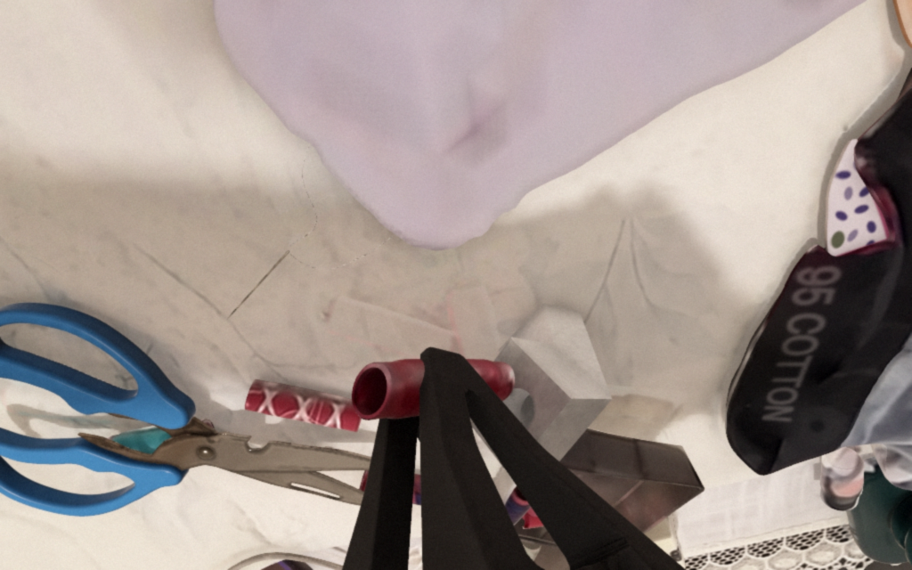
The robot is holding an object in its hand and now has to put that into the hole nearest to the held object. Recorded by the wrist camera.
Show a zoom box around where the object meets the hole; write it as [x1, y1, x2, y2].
[350, 280, 570, 500]
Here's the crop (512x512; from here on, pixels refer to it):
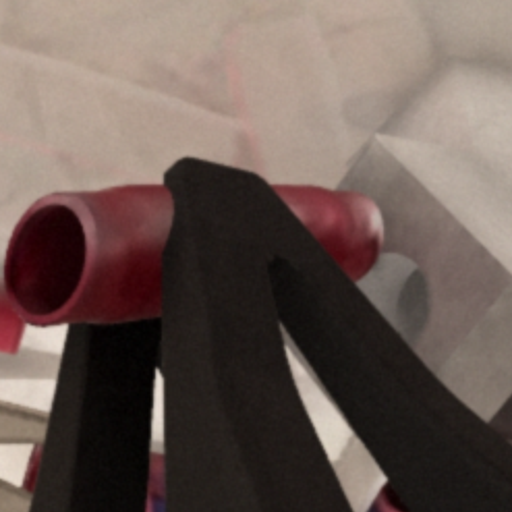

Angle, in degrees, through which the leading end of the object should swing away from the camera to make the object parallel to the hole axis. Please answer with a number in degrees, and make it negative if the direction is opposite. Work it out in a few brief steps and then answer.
If it were straight, the object would be seen about 34° from end-on
It's seen about 33° from end-on
Its back end leans 34 - 33 = 1° towards the camera, so its leading end points away from the camera
So: -1

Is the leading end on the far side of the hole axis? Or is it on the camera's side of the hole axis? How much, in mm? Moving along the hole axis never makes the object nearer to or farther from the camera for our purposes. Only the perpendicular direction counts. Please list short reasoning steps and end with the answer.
Leading end at (343, 238), hole at (381, 308)
Gap along the axis ≈ 7.0 mm
Pushed straight in, it lands at (369, 240)
Its miss has a component of 11.4 px away from the camera
Scale that way ≈ 5.77 px/mm
Offset = 11.4 / 5.77 = 2.0 mm
So: 2.0 mm to the far side

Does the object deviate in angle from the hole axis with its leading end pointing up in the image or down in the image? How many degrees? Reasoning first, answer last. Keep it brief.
Leading end at (343, 238)
50 mm back along its center line: (96, 256)
If it were straight, that would be at (91, 223)
The difference has a component of 32.8 px down in the image
At about 9.33 px/mm, that's 32.8 / 9.33 = 3.5 mm
Its back end leans asin(3.5 / 50) = 4° that way, so its leading end points up in the image
So: 4° up
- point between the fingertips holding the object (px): (172, 203)
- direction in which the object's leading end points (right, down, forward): [0.61, 0.12, 0.78]
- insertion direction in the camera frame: [0.62, 0.19, 0.76]
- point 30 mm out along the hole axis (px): (255, 311)
